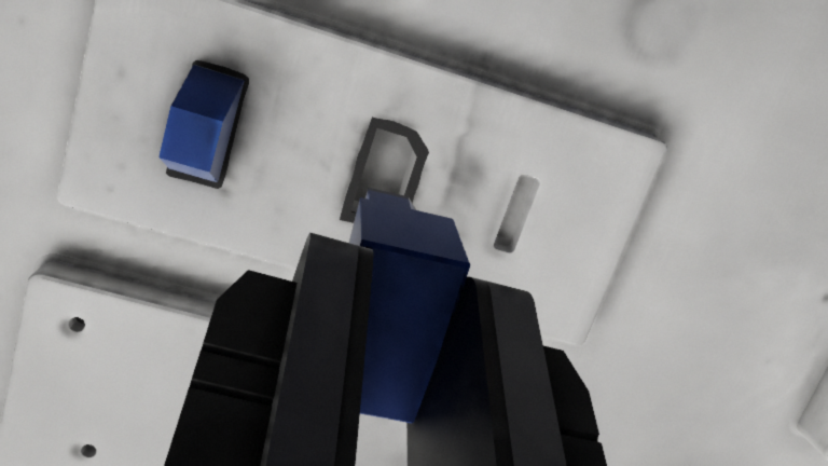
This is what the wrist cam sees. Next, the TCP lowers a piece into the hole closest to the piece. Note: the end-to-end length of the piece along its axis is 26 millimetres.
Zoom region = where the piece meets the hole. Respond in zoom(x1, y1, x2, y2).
zoom(120, 30, 480, 390)
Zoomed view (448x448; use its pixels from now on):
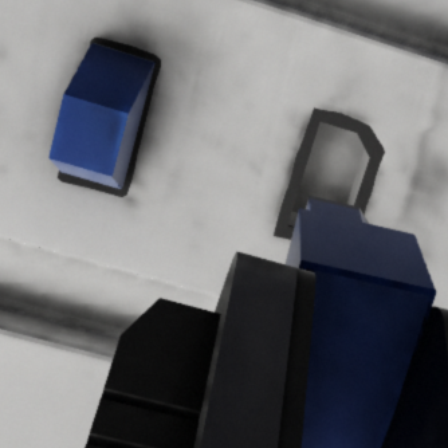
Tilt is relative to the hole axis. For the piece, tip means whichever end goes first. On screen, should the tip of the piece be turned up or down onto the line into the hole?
down
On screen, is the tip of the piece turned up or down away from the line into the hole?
up
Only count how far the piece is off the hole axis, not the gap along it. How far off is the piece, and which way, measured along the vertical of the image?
1.7 mm toward the top
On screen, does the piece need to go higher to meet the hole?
No
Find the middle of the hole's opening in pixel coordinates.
[331, 182]
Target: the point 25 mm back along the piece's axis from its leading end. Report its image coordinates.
[339, 380]
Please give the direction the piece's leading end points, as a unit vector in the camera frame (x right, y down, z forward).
[-0.07, -0.35, 0.93]
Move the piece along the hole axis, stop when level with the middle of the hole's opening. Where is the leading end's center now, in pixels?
[316, 173]
